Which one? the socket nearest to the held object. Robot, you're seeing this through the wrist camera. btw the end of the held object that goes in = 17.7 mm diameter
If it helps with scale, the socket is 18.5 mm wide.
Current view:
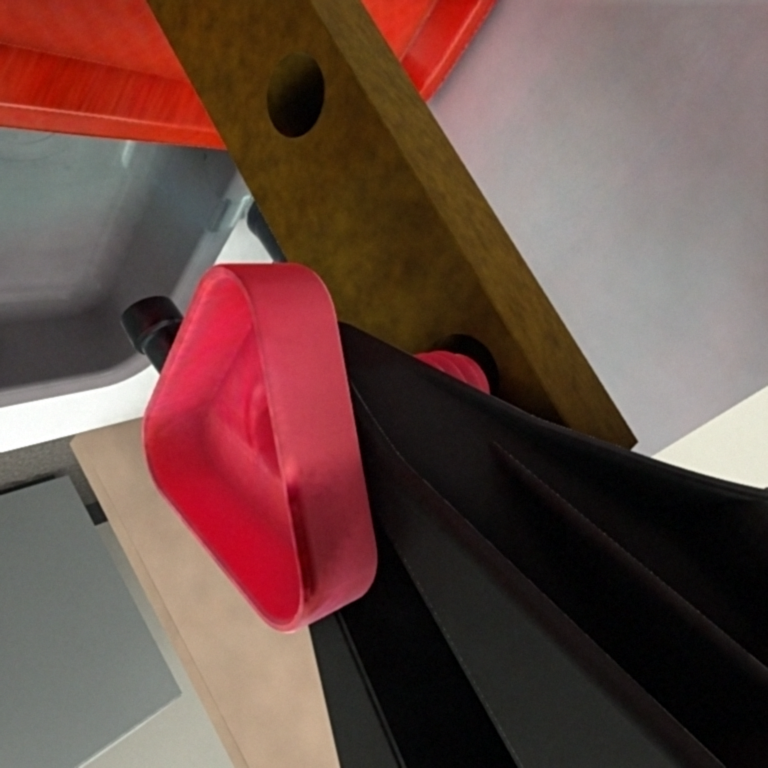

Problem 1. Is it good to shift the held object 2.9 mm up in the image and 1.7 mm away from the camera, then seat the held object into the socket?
Not yet. Tilt the held object's tail end 4° down in the image and 10° towards the camera, pivoting on its leading end. Then make that move, and slide it straight in.
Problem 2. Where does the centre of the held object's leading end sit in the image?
[462, 390]
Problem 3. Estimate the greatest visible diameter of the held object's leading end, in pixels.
75 px
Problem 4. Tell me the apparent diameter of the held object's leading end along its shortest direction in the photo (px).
58 px
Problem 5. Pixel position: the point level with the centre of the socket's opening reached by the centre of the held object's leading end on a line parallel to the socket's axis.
[469, 388]
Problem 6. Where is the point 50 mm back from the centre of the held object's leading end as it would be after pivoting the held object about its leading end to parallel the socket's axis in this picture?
[290, 454]
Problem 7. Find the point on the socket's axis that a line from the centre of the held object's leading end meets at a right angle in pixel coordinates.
[450, 379]
